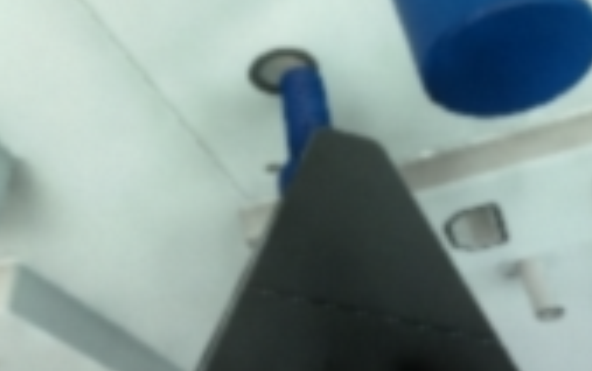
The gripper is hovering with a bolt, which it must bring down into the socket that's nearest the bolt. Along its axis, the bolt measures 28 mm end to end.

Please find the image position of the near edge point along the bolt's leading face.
[299, 65]

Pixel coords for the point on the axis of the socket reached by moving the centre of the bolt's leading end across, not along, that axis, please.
[283, 75]

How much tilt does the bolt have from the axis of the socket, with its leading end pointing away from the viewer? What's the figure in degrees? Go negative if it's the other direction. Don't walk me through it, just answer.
3

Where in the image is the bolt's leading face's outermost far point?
[303, 95]

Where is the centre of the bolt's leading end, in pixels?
[301, 81]

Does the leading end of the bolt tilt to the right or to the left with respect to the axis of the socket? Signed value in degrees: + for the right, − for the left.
0

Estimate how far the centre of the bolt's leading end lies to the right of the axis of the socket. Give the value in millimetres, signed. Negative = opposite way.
3.0

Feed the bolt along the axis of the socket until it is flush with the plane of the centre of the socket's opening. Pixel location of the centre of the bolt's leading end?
[300, 78]

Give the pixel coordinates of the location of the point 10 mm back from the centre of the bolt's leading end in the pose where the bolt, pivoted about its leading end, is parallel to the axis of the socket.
[308, 125]

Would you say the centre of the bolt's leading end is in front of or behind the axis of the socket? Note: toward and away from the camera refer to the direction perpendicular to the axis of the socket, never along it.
behind

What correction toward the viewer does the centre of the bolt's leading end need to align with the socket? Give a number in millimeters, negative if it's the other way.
2.3

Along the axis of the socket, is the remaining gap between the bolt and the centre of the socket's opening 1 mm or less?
yes
